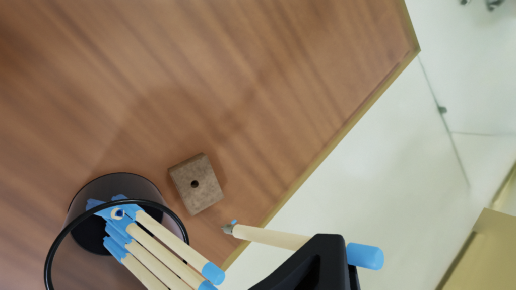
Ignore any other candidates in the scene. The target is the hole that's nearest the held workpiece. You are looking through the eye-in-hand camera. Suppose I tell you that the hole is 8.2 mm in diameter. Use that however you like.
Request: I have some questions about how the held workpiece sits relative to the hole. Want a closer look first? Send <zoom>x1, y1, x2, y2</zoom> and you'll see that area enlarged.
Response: <zoom>160, 150, 290, 280</zoom>
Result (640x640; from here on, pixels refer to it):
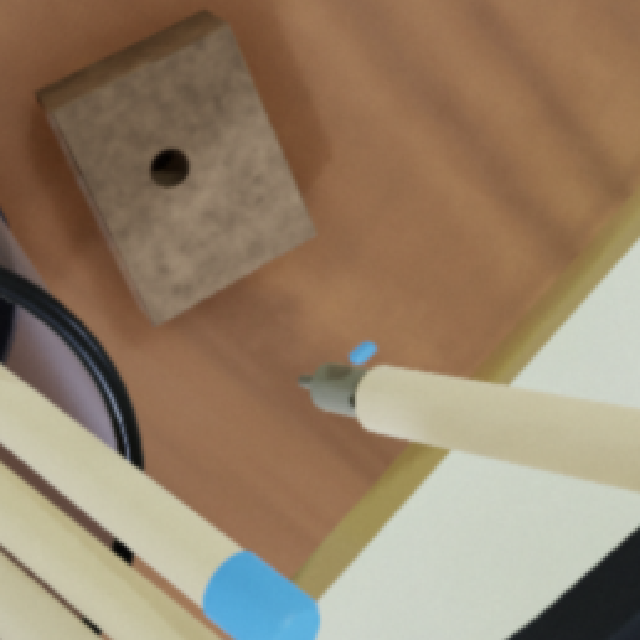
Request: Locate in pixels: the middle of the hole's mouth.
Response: (169, 168)
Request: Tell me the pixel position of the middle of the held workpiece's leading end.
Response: (300, 379)
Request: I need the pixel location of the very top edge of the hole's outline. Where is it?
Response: (169, 149)
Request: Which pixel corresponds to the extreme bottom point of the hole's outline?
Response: (170, 187)
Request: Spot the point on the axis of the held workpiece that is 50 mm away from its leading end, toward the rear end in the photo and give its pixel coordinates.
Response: (537, 426)
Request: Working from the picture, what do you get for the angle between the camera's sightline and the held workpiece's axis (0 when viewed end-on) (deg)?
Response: 35.7°
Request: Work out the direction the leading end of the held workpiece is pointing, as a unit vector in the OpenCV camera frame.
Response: [-0.67, 0.10, 0.73]
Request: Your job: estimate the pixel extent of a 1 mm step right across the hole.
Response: 4.8
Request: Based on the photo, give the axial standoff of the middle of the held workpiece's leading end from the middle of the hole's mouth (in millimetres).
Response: 91.2 mm
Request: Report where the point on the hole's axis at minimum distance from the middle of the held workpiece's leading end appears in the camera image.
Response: (339, 336)
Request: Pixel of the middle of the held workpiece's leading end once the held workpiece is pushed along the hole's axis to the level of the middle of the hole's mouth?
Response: (140, 198)
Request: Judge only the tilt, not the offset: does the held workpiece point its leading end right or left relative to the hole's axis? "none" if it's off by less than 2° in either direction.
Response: left
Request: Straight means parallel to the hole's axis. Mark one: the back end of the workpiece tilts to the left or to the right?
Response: right
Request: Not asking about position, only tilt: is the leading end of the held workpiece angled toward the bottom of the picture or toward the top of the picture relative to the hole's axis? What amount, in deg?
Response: down, 13.2°
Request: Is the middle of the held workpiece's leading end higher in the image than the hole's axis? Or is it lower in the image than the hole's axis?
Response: lower
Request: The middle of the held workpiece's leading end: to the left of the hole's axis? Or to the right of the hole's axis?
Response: left
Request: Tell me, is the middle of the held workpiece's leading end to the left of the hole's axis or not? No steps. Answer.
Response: yes
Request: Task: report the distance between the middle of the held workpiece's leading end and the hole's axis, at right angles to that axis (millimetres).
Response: 8.4 mm
